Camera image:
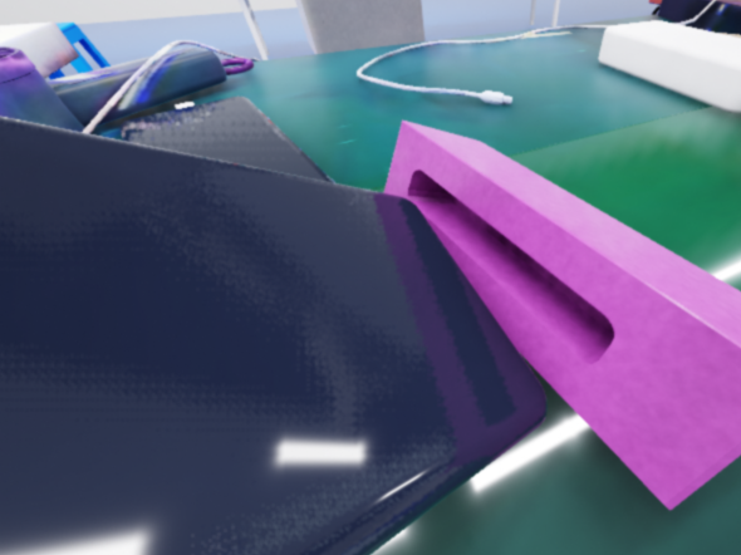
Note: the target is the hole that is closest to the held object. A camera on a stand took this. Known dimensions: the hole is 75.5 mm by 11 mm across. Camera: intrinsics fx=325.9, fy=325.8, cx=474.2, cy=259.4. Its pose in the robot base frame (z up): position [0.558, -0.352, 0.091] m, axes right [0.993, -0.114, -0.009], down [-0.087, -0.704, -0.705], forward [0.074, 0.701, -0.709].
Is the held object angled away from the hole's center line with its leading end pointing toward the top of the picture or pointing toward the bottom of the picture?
down
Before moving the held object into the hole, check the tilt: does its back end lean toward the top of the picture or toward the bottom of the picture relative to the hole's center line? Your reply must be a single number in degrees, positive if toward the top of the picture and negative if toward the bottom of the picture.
3.9
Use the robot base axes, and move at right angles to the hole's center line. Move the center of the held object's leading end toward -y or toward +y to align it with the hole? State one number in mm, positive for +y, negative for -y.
4
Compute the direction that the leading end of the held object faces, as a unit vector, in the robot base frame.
[0.70, 0.45, -0.56]
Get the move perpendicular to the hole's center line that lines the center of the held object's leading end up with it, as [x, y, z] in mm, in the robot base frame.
[4.8, 4.5, 12.4]
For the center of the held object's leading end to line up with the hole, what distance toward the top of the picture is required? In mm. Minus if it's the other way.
12
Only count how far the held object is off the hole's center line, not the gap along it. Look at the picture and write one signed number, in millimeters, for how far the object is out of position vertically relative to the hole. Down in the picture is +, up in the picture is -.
+12 mm
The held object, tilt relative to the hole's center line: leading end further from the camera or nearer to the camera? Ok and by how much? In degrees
further, 5.7°
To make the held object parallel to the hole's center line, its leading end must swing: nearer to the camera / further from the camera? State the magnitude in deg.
nearer, 5.7°
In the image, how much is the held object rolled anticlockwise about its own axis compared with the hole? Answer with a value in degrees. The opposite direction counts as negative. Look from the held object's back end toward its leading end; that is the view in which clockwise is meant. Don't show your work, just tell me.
-11.7
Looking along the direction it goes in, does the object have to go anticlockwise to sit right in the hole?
Yes
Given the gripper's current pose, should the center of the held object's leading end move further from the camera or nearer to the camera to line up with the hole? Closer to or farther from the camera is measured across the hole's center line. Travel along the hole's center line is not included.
nearer
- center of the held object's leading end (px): (464, 291)
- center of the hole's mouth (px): (483, 244)
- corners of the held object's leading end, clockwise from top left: (416, 200), (554, 396), (530, 415), (404, 220)
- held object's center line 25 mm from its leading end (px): (385, 298)
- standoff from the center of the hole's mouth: 1 mm
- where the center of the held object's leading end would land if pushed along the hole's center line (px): (467, 290)
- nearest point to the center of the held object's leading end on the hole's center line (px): (480, 244)
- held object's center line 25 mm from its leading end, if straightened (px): (379, 306)
